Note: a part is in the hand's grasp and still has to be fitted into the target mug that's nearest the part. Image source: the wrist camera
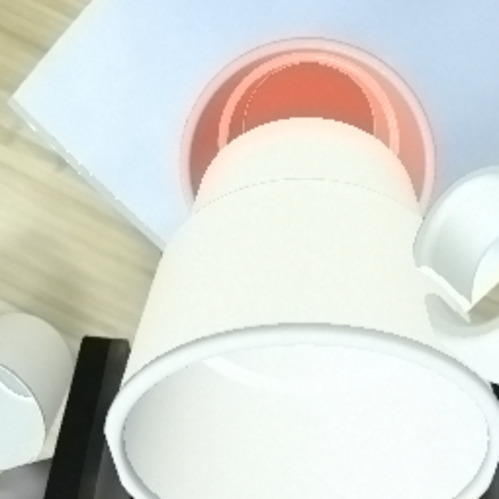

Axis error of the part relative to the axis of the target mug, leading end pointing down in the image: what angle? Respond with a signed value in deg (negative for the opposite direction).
-22.8
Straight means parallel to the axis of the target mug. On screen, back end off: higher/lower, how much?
Lower, 22.8°
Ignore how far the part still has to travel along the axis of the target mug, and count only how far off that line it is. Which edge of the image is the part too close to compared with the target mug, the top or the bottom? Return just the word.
bottom
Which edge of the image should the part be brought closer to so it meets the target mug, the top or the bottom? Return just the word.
top
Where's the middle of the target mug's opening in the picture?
(307, 168)
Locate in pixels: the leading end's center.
(306, 206)
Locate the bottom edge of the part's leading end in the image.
(308, 284)
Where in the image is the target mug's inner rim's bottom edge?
(309, 281)
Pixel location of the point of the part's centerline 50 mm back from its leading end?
(305, 388)
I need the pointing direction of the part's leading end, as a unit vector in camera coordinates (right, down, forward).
[-0.05, -0.60, 0.80]
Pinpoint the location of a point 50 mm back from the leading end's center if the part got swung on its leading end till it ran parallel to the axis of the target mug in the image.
(303, 289)
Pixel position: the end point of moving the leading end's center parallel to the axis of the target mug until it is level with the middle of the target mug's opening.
(307, 187)
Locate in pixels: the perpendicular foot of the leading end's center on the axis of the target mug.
(307, 185)
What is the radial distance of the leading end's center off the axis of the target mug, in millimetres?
4.7 mm
